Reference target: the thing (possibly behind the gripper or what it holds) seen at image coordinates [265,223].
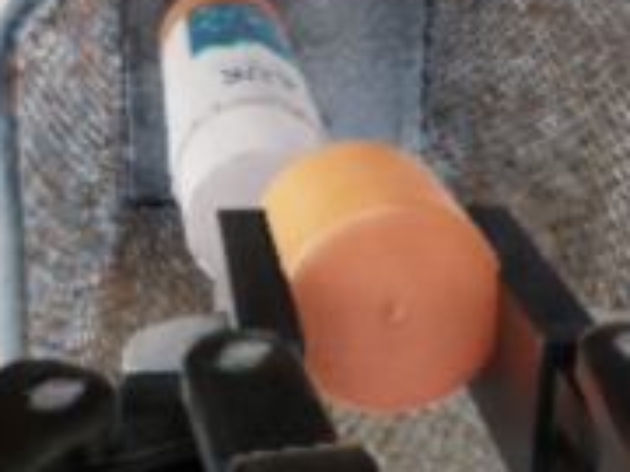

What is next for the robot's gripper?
Tilt the held cap's back end 2 degrees left and 3 degrees away from the camera, pivoting on its leading end. Move the held cap 11.2 mm left and 1.2 mm away from the camera. Then slide it straight on.

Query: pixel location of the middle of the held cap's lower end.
(352, 237)

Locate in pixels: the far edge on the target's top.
(288, 292)

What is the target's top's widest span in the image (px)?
161 px

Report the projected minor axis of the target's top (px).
146 px

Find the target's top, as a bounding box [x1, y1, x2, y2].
[186, 148, 345, 294]

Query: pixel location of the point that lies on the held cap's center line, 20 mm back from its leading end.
(385, 297)

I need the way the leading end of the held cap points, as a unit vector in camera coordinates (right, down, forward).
[-0.02, -0.22, 0.98]

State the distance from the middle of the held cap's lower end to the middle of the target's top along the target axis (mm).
15.0 mm

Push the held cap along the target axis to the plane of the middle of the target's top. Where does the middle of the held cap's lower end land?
(335, 194)
